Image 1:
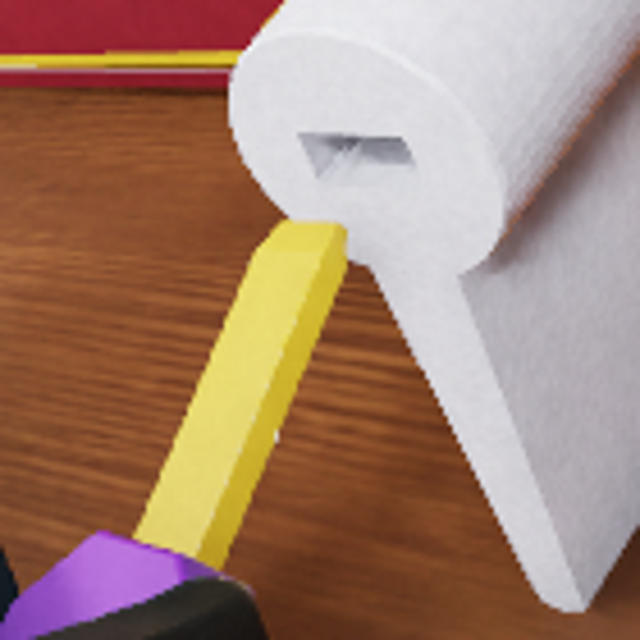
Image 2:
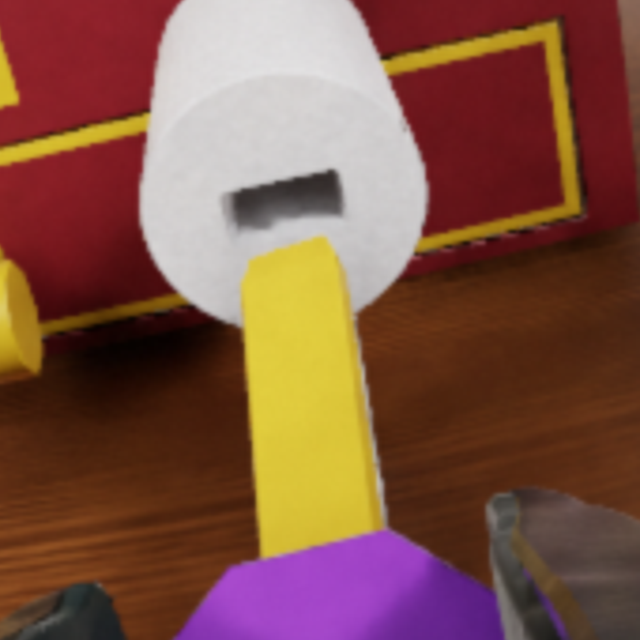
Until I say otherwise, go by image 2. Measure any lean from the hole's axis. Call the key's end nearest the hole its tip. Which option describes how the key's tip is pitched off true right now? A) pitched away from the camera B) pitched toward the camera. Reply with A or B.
B
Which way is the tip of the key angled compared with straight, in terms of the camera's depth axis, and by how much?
Toward the camera, 22.9°
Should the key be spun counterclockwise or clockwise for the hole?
Clockwise
